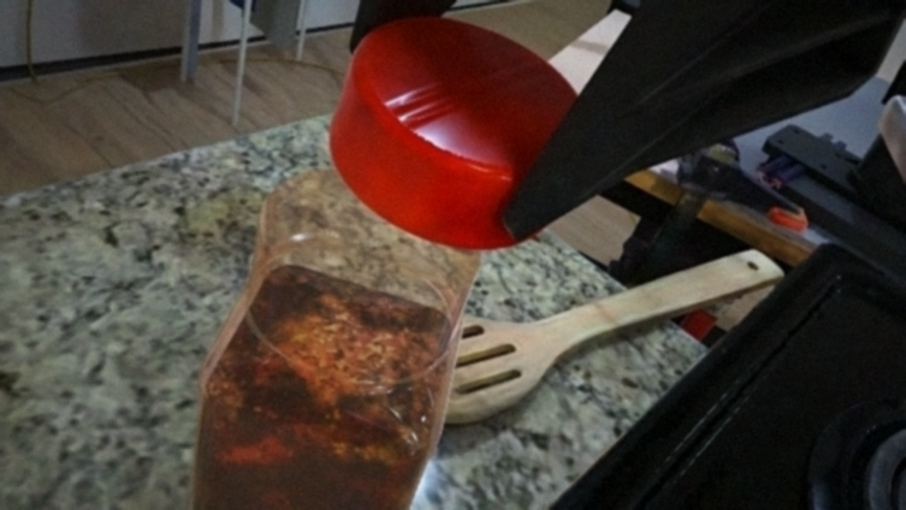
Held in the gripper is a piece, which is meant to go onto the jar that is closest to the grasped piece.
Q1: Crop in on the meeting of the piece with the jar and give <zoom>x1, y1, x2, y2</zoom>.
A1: <zoom>130, 0, 640, 510</zoom>
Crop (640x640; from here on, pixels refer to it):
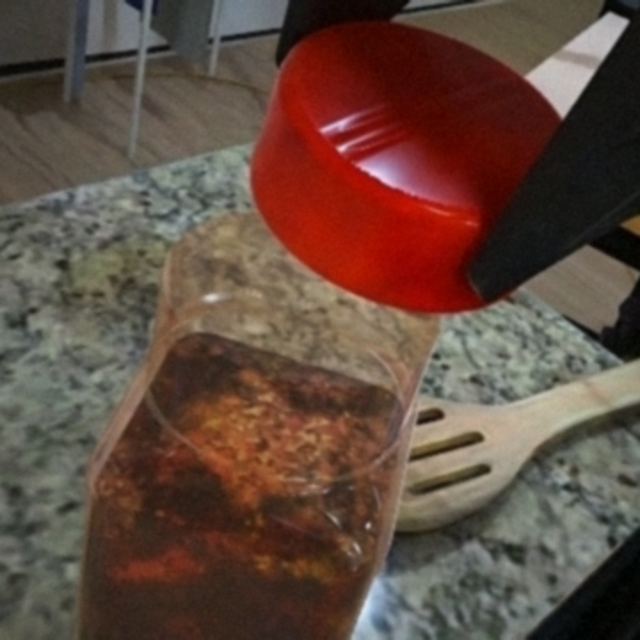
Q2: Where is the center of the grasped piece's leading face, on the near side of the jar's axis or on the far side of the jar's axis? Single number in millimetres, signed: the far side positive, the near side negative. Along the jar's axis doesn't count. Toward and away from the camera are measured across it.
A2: 19.5
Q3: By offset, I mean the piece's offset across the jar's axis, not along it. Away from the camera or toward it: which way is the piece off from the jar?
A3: away
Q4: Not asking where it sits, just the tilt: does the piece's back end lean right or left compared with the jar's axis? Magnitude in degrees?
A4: 4 deg right
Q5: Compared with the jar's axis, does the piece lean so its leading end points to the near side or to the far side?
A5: Far side
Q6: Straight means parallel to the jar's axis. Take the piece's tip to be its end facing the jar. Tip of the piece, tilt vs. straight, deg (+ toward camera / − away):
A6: -7°
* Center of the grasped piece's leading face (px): [397, 202]
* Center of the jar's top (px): [306, 288]
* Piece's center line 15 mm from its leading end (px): [423, 141]
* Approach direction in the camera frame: [-0.27, 0.75, 0.60]
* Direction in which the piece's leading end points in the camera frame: [-0.31, 0.65, 0.69]
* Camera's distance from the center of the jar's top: 17.6 cm
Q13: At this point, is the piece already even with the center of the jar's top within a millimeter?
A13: No
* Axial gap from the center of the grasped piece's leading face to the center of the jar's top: 11.3 mm
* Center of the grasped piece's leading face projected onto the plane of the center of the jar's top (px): [382, 249]
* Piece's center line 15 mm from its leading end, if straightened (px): [419, 133]
